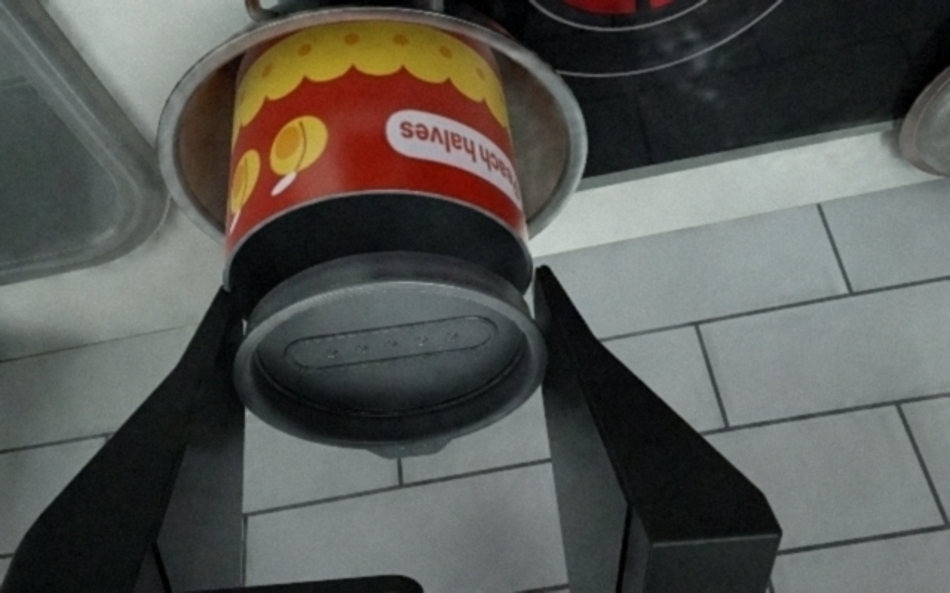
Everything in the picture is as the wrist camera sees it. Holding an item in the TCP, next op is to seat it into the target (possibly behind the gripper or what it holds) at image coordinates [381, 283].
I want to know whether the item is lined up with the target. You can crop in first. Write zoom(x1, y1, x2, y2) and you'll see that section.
zoom(90, 30, 590, 530)
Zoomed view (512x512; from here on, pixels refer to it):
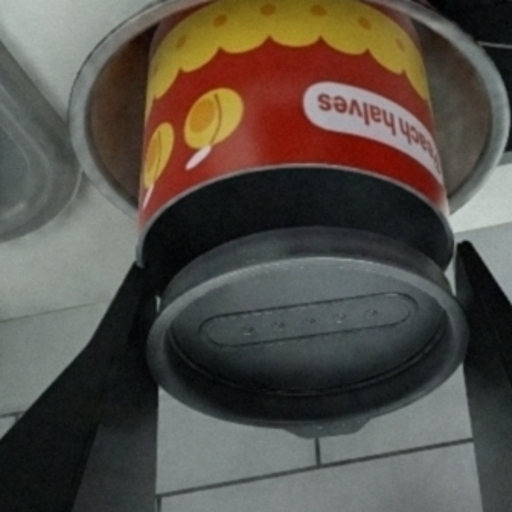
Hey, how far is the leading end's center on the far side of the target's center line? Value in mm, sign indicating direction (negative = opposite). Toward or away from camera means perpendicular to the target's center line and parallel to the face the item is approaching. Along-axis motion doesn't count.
8.3
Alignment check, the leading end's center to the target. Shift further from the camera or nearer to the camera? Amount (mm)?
8.3 mm nearer
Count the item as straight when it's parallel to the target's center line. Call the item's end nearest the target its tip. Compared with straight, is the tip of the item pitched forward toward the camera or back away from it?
The tip is pitched back away from the camera.
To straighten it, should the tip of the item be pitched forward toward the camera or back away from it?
The tip should be pitched forward toward the camera.
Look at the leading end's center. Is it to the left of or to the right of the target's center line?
Right
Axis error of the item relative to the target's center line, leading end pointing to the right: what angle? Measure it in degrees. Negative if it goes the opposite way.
1
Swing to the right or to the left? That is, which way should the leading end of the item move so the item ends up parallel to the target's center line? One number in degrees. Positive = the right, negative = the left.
-1
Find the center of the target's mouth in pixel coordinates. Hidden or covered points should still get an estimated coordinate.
(298, 258)
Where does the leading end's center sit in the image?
(308, 315)
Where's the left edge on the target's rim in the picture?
(144, 268)
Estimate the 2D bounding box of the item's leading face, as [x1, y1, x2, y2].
[157, 222, 453, 388]
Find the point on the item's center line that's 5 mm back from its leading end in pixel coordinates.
(309, 335)
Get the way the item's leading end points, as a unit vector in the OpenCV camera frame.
[-0.10, -0.80, 0.59]
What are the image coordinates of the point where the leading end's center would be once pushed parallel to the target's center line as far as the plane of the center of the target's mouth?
(306, 279)
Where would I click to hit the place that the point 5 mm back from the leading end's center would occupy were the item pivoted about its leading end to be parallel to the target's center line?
(310, 336)
